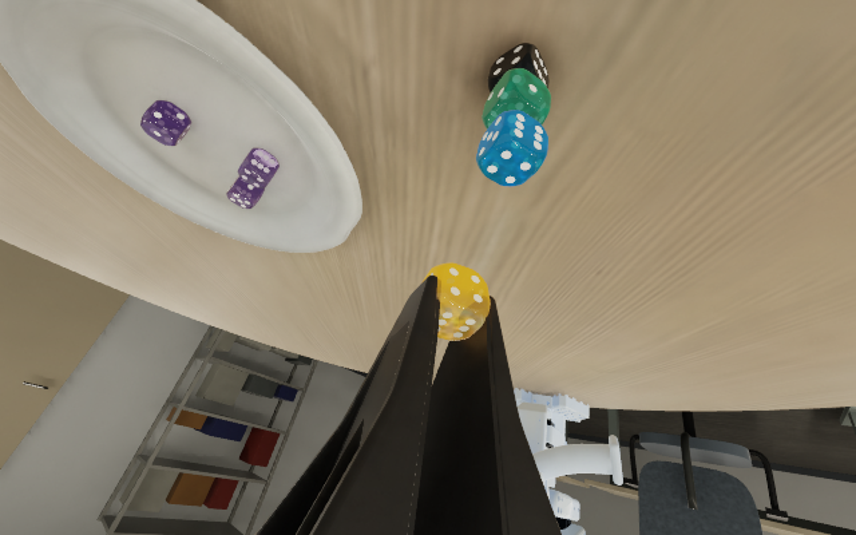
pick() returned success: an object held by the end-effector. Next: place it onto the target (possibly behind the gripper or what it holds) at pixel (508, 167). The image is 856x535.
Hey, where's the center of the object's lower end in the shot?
[450, 280]

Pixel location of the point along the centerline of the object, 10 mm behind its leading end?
[452, 311]

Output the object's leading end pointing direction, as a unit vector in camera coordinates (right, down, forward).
[0.01, -0.72, 0.70]

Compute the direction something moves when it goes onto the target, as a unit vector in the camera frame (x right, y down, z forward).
[0.23, -0.84, 0.48]

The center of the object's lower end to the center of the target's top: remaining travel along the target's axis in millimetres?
27.5 mm

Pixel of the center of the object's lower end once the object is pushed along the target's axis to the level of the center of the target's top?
[468, 201]

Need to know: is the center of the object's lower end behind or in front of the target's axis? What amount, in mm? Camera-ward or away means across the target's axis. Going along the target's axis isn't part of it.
Behind, 15.3 mm

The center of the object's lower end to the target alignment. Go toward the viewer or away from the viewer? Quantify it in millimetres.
Toward, 15.3 mm

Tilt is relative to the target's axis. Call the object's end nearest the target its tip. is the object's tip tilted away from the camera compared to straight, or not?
yes

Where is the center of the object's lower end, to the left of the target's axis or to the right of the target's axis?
Left
